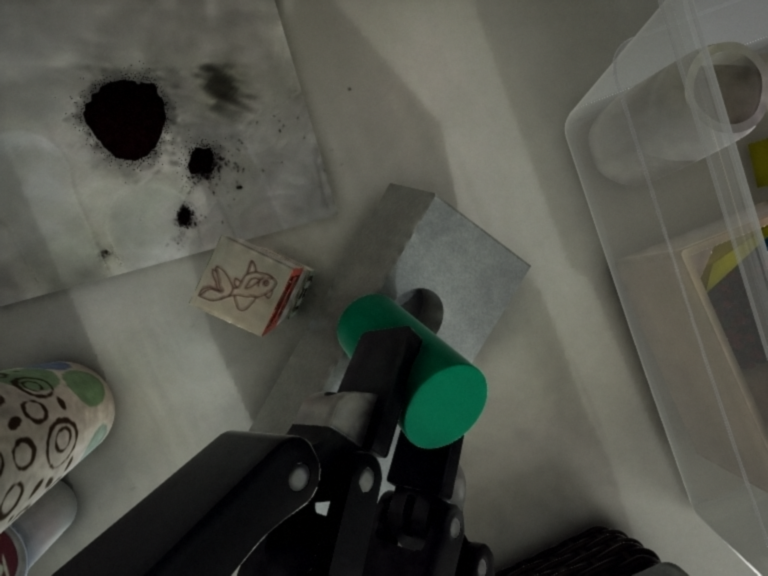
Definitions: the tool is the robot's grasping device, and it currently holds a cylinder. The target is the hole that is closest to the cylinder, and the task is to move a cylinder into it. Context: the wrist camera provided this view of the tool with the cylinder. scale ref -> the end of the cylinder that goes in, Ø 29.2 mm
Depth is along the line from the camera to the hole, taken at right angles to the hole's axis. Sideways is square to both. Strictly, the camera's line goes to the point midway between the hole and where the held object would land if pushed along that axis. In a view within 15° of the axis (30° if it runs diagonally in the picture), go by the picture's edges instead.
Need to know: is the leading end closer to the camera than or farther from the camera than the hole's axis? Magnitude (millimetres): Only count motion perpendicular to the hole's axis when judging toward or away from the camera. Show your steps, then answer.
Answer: Leading end at (369, 325), hole at (413, 321)
Gap along the axis ≈ 1.9 mm
Pushed straight in, it lands at (367, 323)
Its miss has a component of 32.9 px closer to the camera
Scale that way ≈ 1.84 px/mm
Offset = 32.9 / 1.84 = 17.9 mm
Answer: Closer, 17.9 mm
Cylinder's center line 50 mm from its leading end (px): (428, 391)
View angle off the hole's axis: 39°
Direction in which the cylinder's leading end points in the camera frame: [-0.41, -0.34, 0.85]
